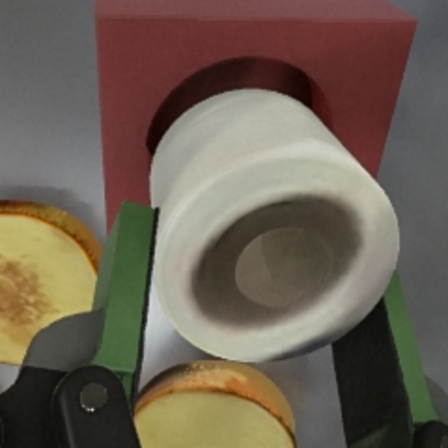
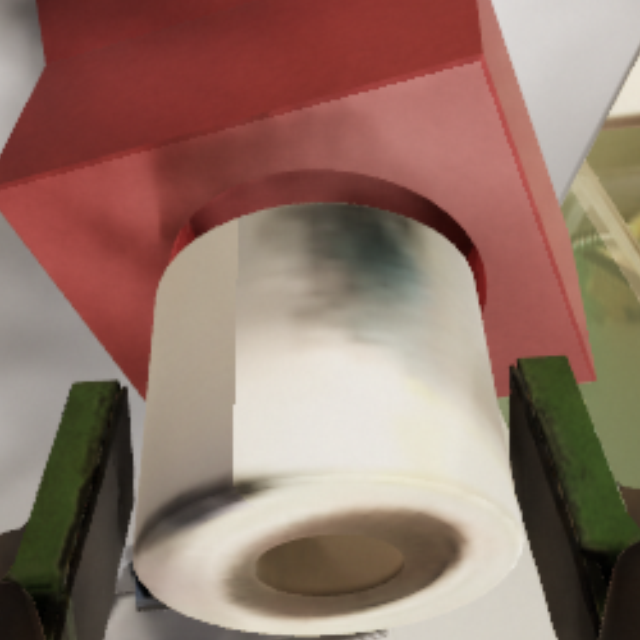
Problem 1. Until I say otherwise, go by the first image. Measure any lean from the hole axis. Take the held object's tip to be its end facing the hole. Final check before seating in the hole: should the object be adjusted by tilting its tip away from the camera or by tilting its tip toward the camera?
It should be adjusted by tilting its tip 9° toward the camera.
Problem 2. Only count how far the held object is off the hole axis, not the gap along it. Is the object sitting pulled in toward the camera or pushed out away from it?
Pushed out away from the camera, 5.0 mm.
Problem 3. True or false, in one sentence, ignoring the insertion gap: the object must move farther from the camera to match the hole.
False, it must not move farther from the camera.
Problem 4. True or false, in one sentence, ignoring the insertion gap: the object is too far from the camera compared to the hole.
True, it is too far from the camera.
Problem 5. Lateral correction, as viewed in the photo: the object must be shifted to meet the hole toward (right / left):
Right
